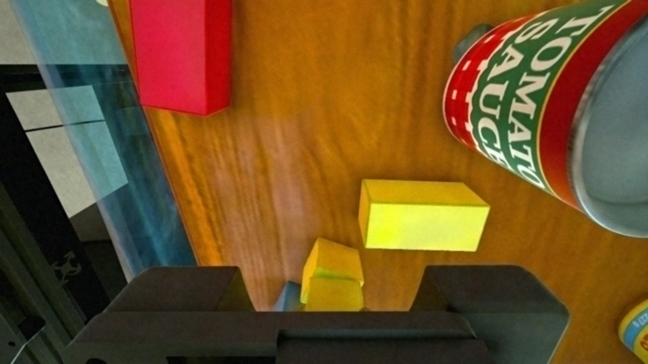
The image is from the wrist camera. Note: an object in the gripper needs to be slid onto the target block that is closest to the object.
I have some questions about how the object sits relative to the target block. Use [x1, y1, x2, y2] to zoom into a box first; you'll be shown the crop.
[290, 220, 400, 330]
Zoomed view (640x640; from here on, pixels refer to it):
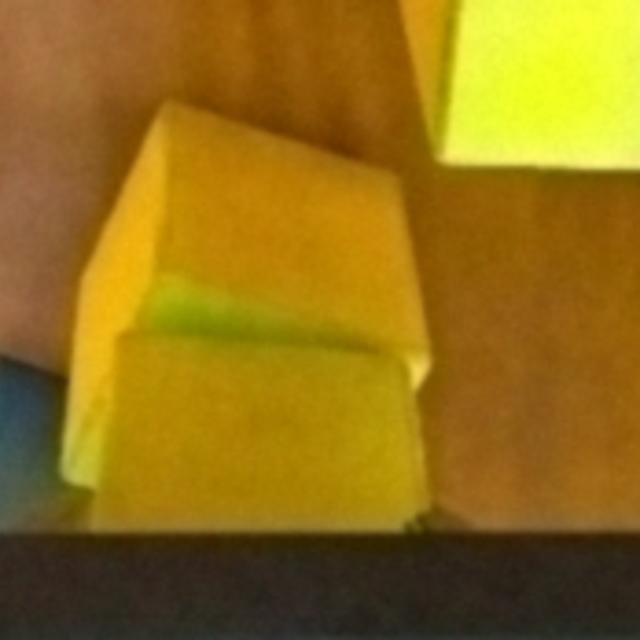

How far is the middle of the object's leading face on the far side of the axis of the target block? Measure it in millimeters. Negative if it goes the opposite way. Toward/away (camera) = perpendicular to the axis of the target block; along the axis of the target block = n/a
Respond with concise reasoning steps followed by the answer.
Leading end at (245, 451), target block at (242, 423)
Gap along the axis ≈ 1.1 mm
Pushed straight on, it lands at (244, 443)
Its miss has a component of 19.5 px away from the camera
Scale that way ≈ 7.42 px/mm
Offset = 19.5 / 7.42 = 2.6 mm
=> 2.6

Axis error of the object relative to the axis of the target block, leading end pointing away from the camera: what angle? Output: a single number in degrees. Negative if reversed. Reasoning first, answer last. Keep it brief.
Leading end at (245, 451)
10 mm back along its center line: (246, 537)
If it were straight, that would be at (247, 536)
The difference has a component of 1.1 px away from the camera
At about 7.62 px/mm, that's 1.1 / 7.62 = 0.1 mm
Its rear end leans asin(0.1 / 10) = 1° that way, so its leading end points towards the camera
=> -1

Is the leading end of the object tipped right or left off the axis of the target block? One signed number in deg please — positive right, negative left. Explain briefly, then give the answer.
Leading end at (245, 451)
10 mm back along its center line: (246, 537)
If it were straight, that would be at (247, 536)
The difference has a component of 1.1 px left
At about 10.6 px/mm, that's 1.1 / 10.6 = 0.1 mm
Its rear end leans asin(0.1 / 10) = 1° that way, so its leading end points right
=> 1

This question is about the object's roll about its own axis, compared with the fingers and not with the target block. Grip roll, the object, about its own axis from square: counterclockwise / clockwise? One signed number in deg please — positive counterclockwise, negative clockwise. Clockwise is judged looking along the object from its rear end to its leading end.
-8

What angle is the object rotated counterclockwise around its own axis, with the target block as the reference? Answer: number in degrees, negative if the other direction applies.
15

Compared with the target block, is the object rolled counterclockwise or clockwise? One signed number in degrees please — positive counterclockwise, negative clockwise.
15
